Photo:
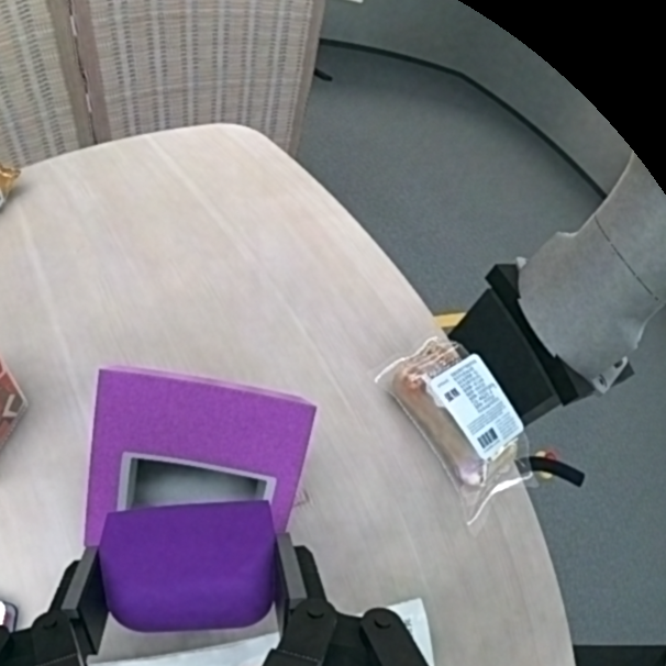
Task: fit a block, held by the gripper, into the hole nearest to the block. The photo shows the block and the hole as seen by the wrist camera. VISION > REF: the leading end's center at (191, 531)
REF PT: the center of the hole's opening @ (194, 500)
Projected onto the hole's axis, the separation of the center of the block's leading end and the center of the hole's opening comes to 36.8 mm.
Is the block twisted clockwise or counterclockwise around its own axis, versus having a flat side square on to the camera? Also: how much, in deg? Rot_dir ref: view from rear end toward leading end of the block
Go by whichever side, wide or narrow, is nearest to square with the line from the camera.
Counterclockwise, 7°
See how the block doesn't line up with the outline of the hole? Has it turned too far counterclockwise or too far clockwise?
counterclockwise
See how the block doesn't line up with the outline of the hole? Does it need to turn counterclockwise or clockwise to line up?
clockwise
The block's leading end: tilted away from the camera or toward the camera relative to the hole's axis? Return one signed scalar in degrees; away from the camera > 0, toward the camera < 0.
-20
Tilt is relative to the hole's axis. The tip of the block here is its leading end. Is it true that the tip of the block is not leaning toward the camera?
No
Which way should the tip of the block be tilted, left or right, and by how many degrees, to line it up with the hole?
Right, 4 degrees
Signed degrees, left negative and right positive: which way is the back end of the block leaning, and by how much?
+4°
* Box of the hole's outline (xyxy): [123, 455, 268, 543]
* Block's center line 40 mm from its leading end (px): (189, 616)
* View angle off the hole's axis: 21°
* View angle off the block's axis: 45°
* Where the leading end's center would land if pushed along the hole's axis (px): (194, 499)
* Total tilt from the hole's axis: 21°
